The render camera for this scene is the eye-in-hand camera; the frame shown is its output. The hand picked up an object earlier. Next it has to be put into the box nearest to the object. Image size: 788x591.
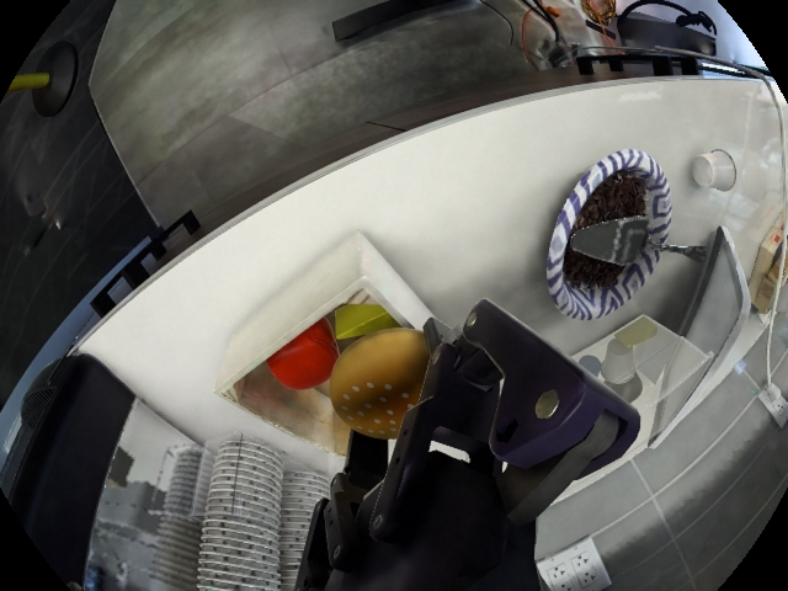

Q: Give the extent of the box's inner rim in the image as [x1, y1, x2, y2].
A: [220, 286, 471, 458]
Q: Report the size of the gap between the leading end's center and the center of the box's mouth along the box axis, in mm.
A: 19.2 mm
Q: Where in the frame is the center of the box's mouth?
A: (350, 400)
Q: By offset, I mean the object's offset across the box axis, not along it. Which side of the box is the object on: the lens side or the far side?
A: the lens side
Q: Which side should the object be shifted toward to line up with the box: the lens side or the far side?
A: the far side
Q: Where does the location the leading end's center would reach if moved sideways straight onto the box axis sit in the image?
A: (353, 425)
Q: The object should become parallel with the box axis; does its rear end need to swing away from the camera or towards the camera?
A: away
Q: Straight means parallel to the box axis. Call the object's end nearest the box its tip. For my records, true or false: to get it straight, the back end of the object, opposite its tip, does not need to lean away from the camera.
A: False
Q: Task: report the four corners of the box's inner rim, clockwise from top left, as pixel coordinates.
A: (220, 393), (363, 286), (471, 395), (345, 458)
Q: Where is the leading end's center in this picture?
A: (395, 383)
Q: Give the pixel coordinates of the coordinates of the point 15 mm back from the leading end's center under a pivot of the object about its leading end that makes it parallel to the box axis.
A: (400, 405)
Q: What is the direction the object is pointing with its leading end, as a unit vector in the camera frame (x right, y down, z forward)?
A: [-0.11, -0.36, 0.93]
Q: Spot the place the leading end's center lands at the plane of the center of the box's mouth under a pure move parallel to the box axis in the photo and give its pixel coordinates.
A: (389, 357)
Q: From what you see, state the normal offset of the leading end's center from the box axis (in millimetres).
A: 45.4 mm
